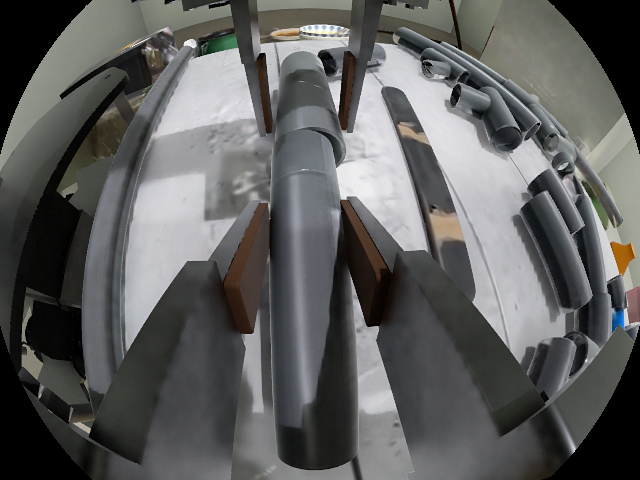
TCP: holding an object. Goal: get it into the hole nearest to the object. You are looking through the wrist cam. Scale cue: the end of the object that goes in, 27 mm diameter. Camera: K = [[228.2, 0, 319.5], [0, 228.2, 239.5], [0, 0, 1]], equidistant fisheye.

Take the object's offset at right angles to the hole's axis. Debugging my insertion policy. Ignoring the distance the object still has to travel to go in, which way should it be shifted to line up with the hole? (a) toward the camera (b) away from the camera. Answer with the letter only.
b
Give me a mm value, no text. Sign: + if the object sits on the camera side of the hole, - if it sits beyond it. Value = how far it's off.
3.2
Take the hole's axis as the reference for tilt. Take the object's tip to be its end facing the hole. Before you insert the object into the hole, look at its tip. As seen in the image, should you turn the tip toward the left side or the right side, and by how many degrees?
The left side, 2 degrees
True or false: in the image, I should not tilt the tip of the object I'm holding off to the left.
False
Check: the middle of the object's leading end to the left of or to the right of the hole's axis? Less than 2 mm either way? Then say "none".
Left
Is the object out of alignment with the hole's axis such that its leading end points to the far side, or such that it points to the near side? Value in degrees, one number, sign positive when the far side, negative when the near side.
-1
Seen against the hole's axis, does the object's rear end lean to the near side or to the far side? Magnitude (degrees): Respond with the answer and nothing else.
Far side, 1°
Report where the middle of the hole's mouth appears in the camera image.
(310, 154)
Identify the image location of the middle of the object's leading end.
(302, 152)
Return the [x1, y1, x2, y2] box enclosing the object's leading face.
[272, 129, 332, 171]
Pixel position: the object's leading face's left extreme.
(272, 154)
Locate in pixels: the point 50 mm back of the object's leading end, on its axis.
(306, 261)
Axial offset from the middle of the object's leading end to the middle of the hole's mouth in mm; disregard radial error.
1.3 mm
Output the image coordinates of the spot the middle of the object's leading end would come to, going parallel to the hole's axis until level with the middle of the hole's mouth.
(302, 150)
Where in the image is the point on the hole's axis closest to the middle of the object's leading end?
(310, 156)
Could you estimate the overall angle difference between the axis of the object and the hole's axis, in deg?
2°
